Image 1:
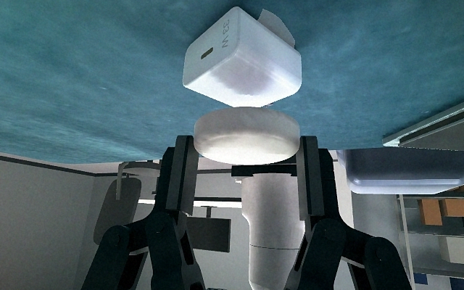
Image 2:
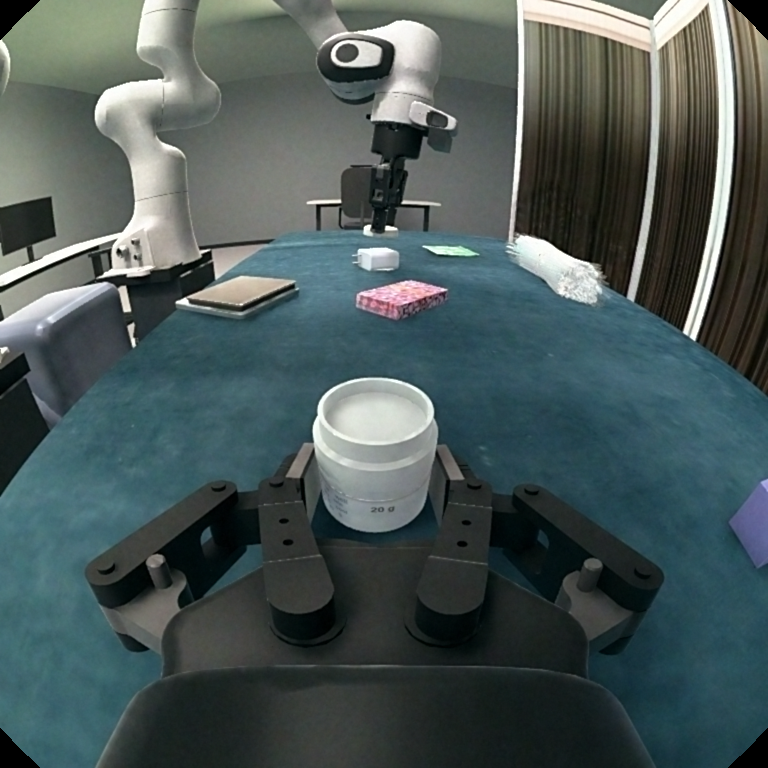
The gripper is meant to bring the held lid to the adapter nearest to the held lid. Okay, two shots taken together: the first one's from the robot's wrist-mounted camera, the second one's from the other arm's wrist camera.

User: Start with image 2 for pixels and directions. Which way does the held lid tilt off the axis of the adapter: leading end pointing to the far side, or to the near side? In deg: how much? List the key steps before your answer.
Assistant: If it were straight, the held lid would be seen about 83° from end-on
It's seen about 81° from end-on
Its tail end leans 83 - 81 = 2° to the near side, so its leading end points to the far side
Answer: 2° to the far side
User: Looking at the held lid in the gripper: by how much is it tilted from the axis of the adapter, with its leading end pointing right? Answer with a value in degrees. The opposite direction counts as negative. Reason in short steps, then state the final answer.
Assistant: Leading end at [380, 235]
10 mm back along its center line: [381, 229]
If it were straight, that would be at [380, 228]
The difference has a component of 0.3 px right
At about 0.63 px/mm, that's 0.3 / 0.63 = 0.5 mm
Its tail end leans asin(0.5 / 10) = 3° that way, so its leading end points left
Answer: -3
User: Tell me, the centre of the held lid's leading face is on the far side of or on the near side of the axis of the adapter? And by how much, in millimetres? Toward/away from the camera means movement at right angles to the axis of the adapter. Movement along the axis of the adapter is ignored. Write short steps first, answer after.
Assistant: Image 2: leading end at [380, 235], adapter at [378, 250]
Image 1: leading end at [246, 130], adapter at [240, 90]
Let g be the gap along the axis, d the offset away from image 2's camera, and s the offset to the right in image 2
s ≈ 3.6 mm
In image 2 it looks 25.2 mm out along the axis: 0.99 g + 0.17 d = 25.2
In image 1 it looks 3.9 mm across the axis (right is positive): -0.94 d - 0.34 s = 3.9
Solving: g = 26.4 mm, d = -5.5 mm
Answer: 5.5 mm to the near side
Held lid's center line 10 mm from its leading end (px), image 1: [246, 148]
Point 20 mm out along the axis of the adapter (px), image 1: [239, 122]
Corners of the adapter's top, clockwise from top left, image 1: [183, 88], [232, 54], [298, 93], [245, 113]
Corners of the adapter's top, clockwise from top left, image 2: [358, 249], [385, 247], [398, 251], [370, 253]
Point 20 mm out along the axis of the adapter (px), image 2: [378, 238]
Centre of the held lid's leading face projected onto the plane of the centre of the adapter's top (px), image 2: [380, 250]
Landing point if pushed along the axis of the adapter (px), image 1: [247, 86]
